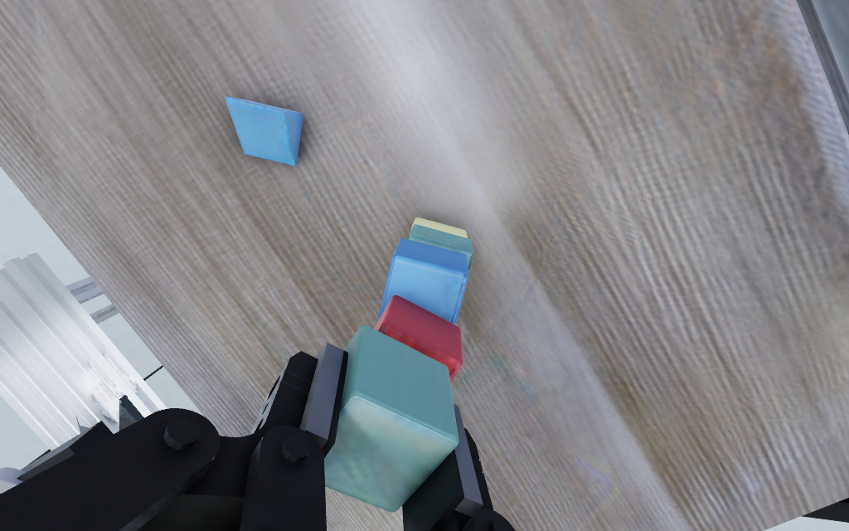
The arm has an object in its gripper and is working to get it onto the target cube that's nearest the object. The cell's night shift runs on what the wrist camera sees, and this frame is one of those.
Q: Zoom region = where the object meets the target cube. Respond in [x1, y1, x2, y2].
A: [270, 220, 530, 480]
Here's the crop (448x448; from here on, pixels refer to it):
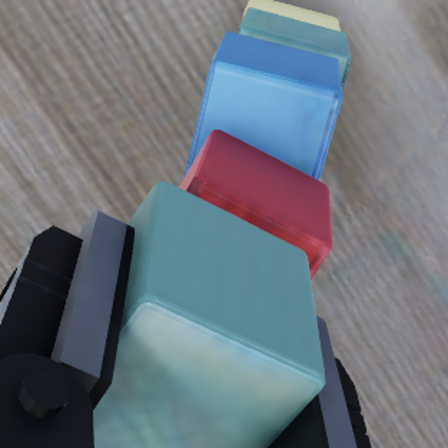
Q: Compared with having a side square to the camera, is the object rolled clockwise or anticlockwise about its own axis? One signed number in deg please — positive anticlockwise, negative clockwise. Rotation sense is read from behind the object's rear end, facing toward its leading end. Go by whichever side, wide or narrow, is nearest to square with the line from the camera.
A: -27.0
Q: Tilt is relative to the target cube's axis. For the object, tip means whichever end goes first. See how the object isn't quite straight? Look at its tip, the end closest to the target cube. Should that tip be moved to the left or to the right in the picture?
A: Right
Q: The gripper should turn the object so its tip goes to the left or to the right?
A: So the tip goes to the right.
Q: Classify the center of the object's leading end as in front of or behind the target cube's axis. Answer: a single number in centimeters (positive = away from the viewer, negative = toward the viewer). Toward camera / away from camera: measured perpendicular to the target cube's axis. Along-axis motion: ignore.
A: -0.53
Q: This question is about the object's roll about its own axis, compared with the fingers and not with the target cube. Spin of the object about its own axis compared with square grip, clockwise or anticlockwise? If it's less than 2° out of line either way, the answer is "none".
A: none
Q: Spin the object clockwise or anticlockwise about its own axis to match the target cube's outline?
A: Anticlockwise
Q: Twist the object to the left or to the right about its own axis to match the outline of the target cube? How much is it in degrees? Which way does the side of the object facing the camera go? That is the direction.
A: Left, 5.2°
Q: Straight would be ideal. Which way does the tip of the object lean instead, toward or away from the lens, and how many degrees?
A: Toward the lens, 8.7°
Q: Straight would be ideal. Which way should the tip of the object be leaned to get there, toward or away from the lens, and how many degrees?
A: Away from the lens, 8.7°
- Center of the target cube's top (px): [229, 273]
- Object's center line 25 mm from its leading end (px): [180, 390]
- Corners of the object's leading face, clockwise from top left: [160, 173], [311, 251], [216, 365], [72, 299]
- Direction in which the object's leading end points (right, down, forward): [-0.03, -0.43, 0.90]
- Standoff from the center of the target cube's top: 1.27 cm
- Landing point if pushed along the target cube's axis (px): [200, 241]
